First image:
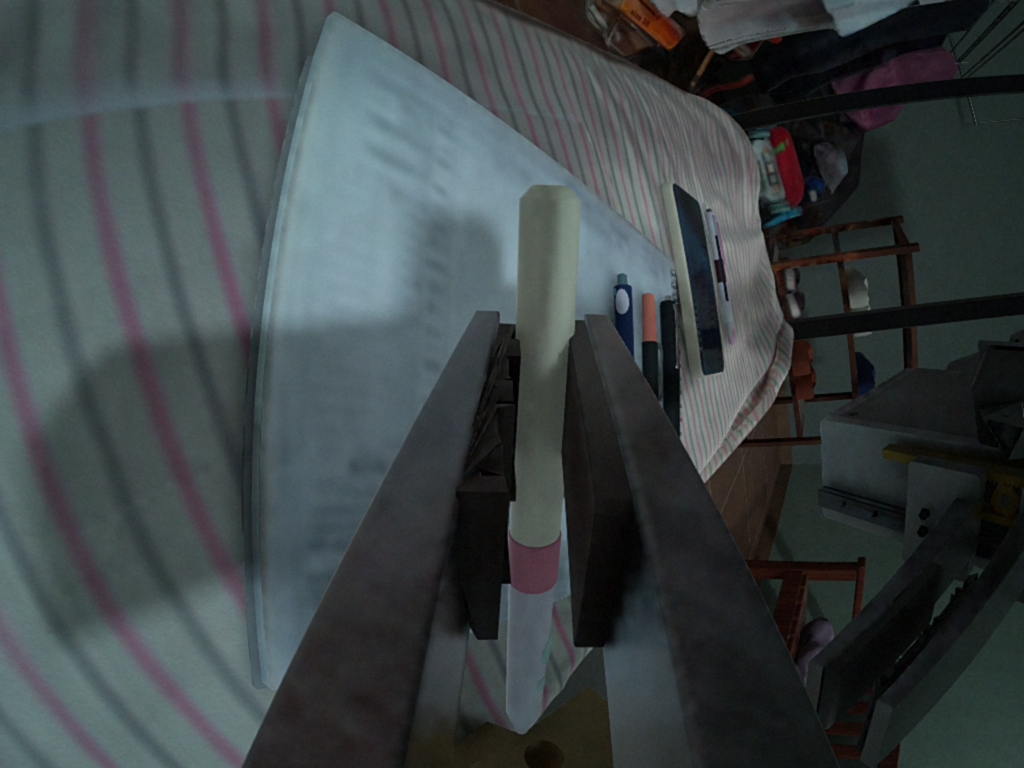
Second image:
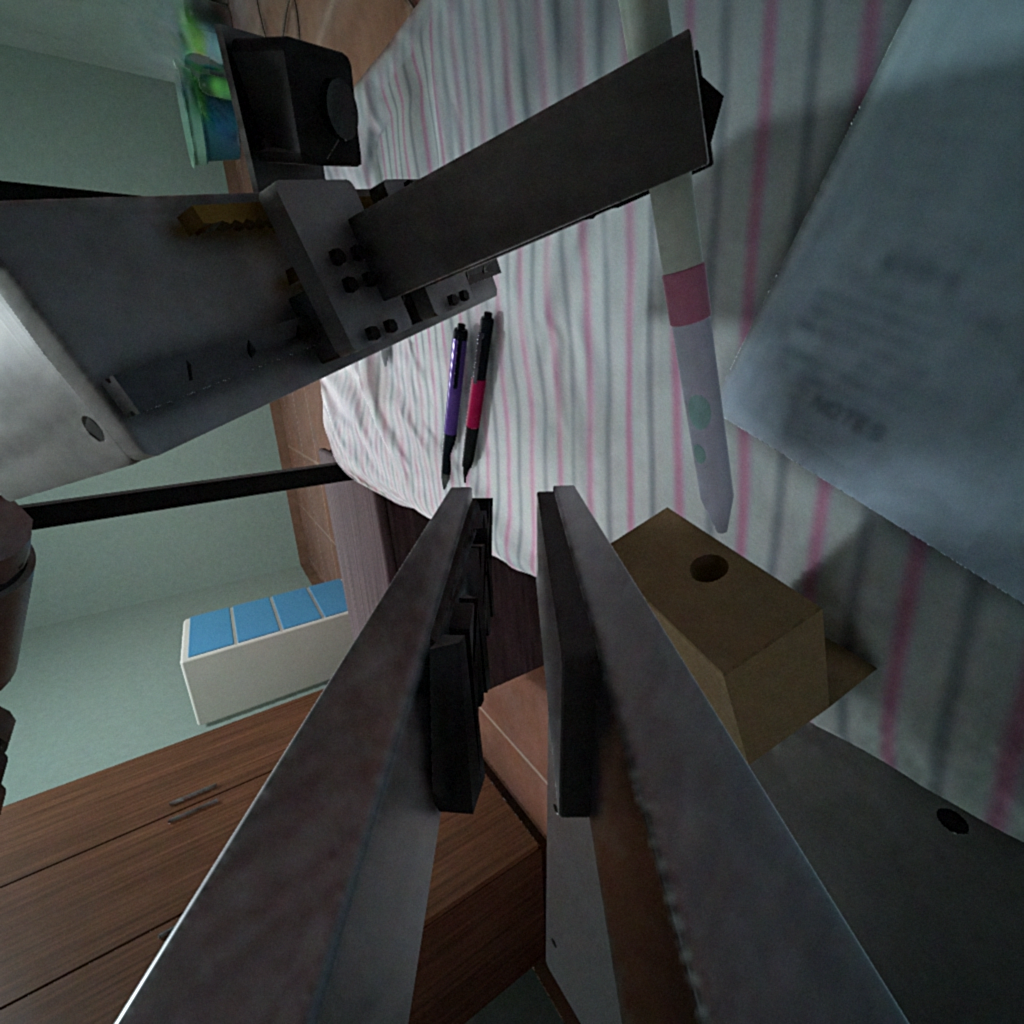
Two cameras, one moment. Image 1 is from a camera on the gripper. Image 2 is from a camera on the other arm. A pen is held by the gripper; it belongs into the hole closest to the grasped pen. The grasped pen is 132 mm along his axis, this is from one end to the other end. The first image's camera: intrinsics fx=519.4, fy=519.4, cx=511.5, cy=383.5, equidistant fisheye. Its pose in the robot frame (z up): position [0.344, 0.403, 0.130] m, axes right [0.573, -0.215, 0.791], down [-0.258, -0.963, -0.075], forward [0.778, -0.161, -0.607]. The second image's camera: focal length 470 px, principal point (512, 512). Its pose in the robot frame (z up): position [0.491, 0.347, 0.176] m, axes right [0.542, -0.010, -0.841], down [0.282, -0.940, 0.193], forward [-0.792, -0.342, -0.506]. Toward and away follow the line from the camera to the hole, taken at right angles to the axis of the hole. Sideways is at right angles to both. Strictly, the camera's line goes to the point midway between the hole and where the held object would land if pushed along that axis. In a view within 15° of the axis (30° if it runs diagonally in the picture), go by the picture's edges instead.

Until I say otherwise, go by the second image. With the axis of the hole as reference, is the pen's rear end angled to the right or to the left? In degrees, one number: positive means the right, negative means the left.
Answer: 3
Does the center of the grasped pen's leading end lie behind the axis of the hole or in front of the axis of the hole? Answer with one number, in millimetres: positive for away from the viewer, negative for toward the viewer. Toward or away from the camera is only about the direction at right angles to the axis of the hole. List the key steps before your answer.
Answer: The second image: leading end at (722, 530), hole at (708, 568)
The first image: leading end at (521, 729), hole at (544, 757)
Let g be the gap along the axis, d the offset away from the second image's camera, and s the offset to the right in the second image
s ≈ 6.2 mm
In the second image it looks 10.1 mm out along the axis: 0.69 g + 0.73 d - 0.02 s = 10.1
In the first image it looks 4.0 mm out along the axis: 0.45 g - 0.54 d + 0.71 s = 4.0
Solving: g = 7.5 mm, d = 7.0 mm
Answer: 7.0
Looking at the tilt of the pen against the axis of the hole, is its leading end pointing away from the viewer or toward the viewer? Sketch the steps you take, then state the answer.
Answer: If it were straight, the pen would be seen about 47° from end-on
It's seen about 56° from end-on
Its rear end leans 56 - 47 = 9° away from the viewer, so its leading end points toward the viewer
Answer: Toward
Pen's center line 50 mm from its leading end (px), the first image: (529, 617)
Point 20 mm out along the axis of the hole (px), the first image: (562, 727)
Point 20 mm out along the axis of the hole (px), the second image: (695, 519)
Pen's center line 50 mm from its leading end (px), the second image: (697, 368)
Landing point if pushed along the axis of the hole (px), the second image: (725, 548)
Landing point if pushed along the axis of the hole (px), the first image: (516, 740)
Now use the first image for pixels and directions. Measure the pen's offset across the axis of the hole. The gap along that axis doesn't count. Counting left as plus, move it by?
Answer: -9.3 mm
